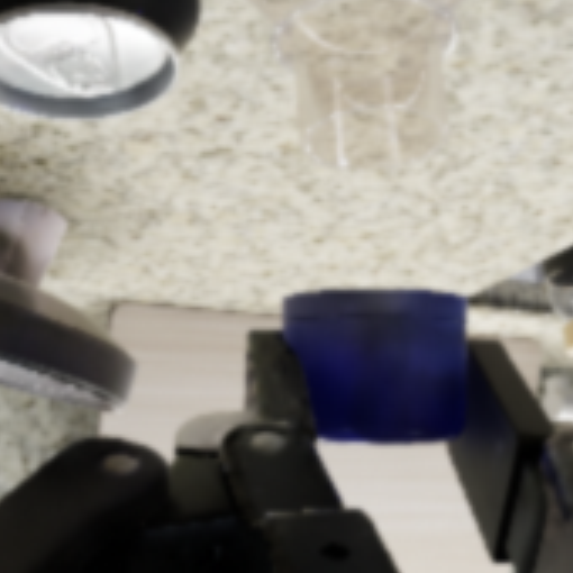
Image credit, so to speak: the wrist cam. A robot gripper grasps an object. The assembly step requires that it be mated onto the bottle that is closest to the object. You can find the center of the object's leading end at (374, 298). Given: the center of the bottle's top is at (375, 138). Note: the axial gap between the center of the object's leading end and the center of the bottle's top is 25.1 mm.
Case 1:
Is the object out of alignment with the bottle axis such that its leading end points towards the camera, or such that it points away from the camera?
Towards
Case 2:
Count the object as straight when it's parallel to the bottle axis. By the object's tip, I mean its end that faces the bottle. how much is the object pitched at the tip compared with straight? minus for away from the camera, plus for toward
+10°
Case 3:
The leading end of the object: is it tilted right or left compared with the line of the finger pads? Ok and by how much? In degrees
Left, 1°
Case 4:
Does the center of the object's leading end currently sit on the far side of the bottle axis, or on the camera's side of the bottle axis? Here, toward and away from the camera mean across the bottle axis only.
Far side
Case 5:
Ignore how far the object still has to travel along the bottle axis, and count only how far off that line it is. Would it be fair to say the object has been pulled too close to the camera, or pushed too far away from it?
pushed
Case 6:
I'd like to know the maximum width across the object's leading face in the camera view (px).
185 px
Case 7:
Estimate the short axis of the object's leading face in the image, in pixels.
21 px
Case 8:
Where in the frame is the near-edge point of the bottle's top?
(372, 103)
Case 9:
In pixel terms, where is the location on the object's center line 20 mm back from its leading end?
(374, 420)
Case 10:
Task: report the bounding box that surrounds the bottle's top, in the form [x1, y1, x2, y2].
[299, 103, 451, 169]
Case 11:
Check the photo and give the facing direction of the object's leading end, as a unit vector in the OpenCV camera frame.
[0.01, -1.00, 0.10]
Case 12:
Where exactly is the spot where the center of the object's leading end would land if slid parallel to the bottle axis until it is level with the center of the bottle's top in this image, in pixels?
(364, 159)
